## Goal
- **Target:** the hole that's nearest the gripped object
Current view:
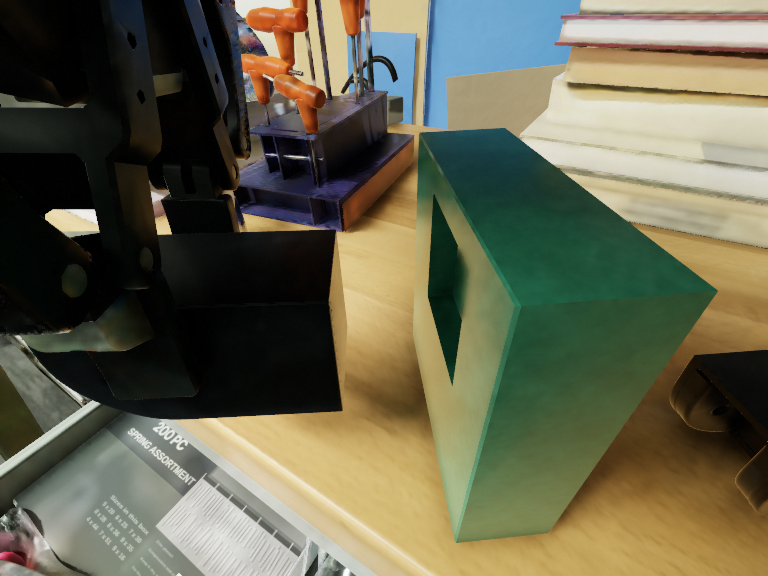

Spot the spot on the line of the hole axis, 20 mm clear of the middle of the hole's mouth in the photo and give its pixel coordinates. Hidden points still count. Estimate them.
(381, 291)

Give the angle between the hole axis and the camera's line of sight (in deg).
78.1 deg

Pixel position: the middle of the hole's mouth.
(442, 287)

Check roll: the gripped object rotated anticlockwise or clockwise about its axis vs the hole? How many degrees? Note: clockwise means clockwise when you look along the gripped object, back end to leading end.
anticlockwise, 4.0 deg

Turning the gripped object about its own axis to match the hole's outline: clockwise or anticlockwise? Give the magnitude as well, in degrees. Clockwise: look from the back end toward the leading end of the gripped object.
clockwise, 4.0 deg

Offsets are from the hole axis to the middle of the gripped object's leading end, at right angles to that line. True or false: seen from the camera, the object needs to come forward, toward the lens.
True

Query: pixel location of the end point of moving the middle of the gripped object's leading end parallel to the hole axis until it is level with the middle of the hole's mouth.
(440, 308)

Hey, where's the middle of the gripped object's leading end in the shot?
(340, 316)

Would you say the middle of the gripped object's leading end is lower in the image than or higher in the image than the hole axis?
lower

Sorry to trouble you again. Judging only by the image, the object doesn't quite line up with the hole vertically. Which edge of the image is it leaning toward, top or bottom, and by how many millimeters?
Bottom, 7.1 mm

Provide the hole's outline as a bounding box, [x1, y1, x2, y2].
[427, 192, 469, 387]

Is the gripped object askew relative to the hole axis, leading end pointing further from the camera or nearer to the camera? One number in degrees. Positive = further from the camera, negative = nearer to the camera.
-1.0

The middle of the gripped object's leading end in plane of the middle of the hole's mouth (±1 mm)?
no

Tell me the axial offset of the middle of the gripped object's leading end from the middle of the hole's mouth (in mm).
34.4 mm

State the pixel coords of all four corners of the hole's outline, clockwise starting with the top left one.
(433, 192), (469, 269), (452, 387), (427, 297)

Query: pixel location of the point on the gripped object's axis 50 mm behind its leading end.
(192, 324)

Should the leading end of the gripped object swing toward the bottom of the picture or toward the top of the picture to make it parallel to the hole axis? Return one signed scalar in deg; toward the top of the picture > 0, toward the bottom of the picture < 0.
1.0

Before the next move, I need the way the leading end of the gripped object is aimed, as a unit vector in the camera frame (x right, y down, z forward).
[1.00, -0.06, 0.03]
